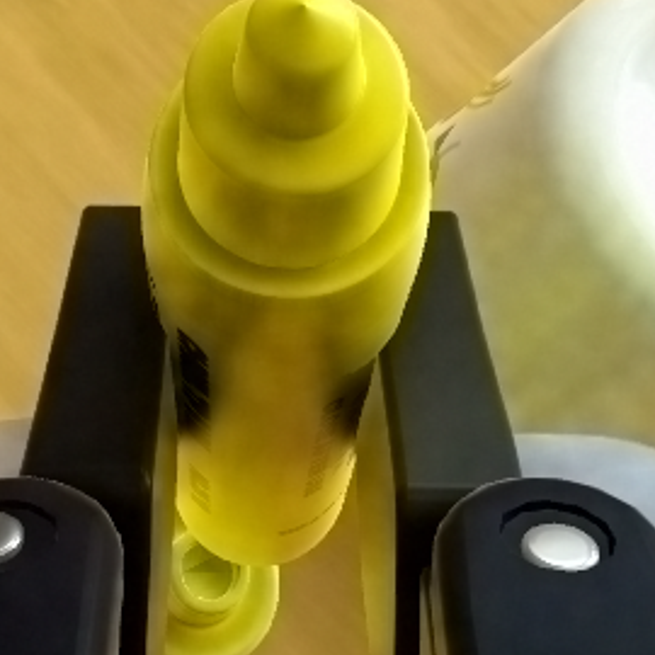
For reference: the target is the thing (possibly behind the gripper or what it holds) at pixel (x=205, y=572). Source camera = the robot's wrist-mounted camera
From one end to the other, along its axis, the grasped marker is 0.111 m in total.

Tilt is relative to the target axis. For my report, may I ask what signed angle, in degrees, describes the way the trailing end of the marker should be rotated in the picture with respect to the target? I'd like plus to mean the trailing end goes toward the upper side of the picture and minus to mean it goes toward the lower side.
+4.5°
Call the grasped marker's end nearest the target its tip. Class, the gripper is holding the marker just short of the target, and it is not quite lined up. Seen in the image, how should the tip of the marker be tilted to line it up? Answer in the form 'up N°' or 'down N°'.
down 4.5°
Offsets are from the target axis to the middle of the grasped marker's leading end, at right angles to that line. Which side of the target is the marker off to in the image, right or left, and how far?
Right, 2.9 mm
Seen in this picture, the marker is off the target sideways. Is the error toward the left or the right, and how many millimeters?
Toward the right, 2.9 mm
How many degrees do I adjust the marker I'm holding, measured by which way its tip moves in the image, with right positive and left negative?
-14.5°
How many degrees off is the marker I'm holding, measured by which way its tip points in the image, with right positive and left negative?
14.5°
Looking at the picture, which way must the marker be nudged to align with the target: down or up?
Down
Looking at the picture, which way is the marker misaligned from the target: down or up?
Up
